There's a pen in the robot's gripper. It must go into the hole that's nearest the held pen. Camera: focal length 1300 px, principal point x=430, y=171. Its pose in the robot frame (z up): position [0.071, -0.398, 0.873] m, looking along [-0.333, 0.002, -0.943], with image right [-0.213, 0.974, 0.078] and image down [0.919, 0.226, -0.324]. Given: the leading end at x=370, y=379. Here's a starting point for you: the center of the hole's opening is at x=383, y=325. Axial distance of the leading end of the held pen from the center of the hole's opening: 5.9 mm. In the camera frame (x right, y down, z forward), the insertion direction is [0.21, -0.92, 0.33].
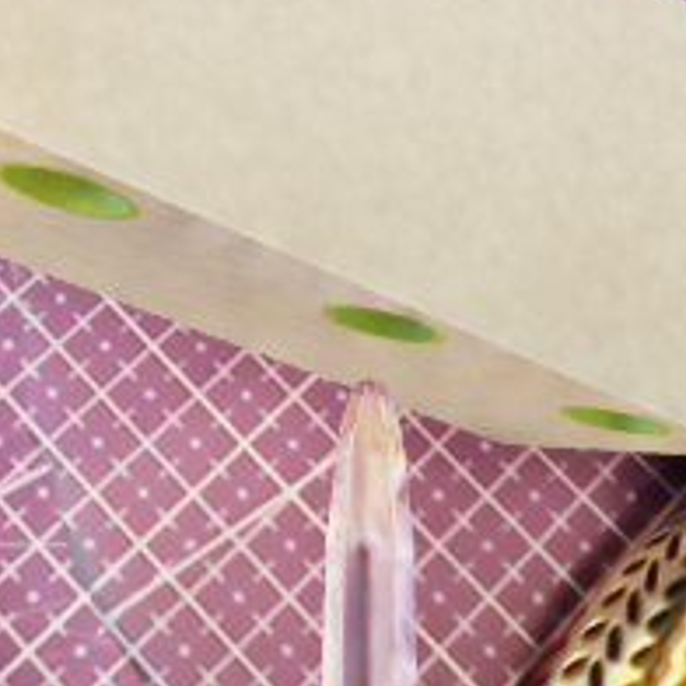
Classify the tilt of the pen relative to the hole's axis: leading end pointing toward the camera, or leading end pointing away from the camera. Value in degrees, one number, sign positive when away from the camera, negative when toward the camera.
22
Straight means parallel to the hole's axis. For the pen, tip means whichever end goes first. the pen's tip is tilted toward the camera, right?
no
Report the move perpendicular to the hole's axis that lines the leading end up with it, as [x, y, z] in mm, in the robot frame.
[0.0, 0.0, 0.0]
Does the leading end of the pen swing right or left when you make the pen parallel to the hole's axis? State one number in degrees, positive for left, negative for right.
-11
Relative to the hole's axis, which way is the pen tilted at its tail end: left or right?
Right
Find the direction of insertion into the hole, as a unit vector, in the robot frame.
[-1.00, 0.00, 0.00]
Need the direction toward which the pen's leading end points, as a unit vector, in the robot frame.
[-0.91, -0.20, -0.36]
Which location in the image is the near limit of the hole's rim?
x=386, y=313
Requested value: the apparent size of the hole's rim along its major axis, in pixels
109 px
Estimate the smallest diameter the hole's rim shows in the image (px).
24 px
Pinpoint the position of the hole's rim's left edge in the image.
x=330, y=312
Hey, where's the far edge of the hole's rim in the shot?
x=381, y=336
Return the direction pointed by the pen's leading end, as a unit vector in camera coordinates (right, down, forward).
[-0.03, -0.76, 0.65]
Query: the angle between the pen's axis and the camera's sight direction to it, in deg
59 degrees
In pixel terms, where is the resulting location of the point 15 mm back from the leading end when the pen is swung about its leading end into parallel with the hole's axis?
x=336, y=526
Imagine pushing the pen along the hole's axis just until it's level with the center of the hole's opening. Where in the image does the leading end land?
x=383, y=324
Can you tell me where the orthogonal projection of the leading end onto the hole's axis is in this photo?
x=371, y=379
